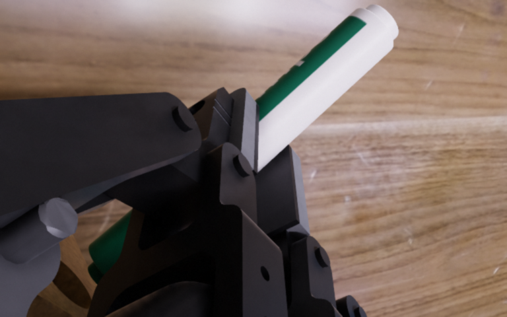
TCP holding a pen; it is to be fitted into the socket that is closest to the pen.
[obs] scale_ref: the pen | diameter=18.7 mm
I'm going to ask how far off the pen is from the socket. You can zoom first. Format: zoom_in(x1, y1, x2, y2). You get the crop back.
zoom_in(10, 167, 160, 317)
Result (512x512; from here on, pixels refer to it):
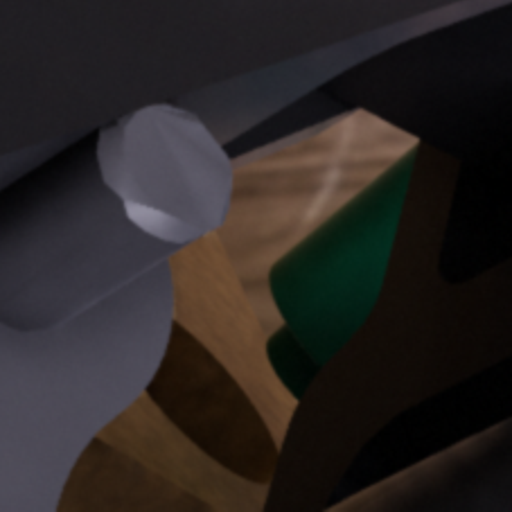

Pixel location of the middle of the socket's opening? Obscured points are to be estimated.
(195, 387)

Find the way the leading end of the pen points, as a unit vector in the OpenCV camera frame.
[-0.74, 0.67, -0.07]

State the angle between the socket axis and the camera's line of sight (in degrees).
74.0°

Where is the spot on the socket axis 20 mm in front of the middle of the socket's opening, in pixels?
(383, 227)

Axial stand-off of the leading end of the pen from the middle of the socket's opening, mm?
6.7 mm

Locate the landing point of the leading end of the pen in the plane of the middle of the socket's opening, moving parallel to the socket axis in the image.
(242, 437)

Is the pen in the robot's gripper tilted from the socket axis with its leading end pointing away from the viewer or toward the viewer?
away

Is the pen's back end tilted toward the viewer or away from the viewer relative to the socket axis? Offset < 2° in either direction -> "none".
toward

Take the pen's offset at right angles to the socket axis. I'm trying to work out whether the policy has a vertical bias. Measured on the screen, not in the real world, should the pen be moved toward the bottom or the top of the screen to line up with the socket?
Top

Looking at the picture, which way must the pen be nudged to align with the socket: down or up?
Up

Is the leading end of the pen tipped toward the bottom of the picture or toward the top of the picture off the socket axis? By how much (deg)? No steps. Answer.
down, 1.7°
